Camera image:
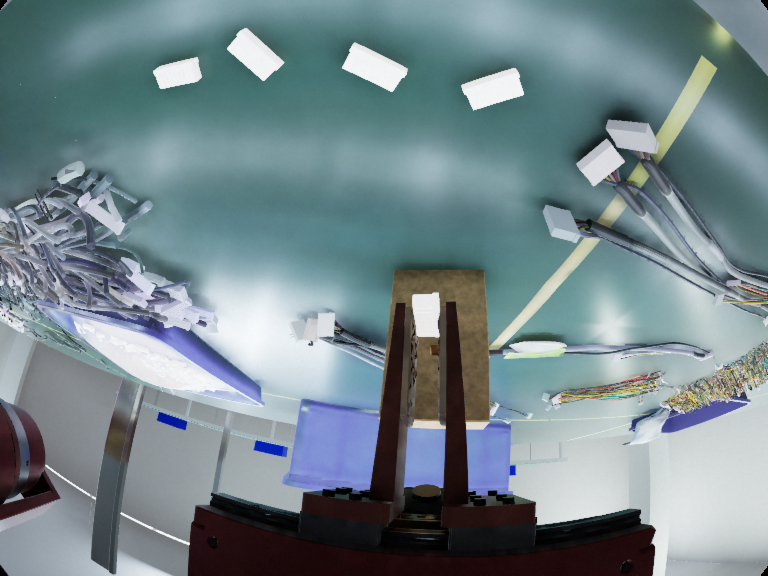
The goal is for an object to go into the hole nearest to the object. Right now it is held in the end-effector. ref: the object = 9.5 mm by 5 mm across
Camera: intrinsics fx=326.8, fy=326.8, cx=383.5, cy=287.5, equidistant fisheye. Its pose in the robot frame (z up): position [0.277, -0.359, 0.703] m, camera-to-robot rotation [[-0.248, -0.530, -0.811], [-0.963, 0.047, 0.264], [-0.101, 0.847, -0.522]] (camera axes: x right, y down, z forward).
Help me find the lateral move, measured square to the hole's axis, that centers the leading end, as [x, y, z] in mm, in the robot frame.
[-0.3, -3.9, -8.5]

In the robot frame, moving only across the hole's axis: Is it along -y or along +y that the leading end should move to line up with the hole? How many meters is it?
-y, 0.0039 m

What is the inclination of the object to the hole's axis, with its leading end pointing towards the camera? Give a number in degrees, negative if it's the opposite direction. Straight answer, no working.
12

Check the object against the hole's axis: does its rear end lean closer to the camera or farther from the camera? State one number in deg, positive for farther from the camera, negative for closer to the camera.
12

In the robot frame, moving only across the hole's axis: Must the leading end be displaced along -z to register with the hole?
Yes

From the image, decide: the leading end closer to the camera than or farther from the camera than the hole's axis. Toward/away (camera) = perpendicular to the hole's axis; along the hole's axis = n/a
Closer

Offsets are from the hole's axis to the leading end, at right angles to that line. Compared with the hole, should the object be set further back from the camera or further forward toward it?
Further back

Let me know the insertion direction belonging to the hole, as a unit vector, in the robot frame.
[-1.00, 0.09, 0.00]
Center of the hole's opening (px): (440, 350)
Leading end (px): (428, 332)
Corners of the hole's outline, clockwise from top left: (430, 344), (450, 345), (449, 355), (430, 355)
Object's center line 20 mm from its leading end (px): (425, 298)
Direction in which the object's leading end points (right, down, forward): [0.16, 0.70, 0.70]
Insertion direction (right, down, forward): [0.16, 0.53, 0.83]
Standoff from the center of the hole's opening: 0.0407 m
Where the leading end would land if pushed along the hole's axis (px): (431, 365)
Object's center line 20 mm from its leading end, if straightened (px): (426, 308)
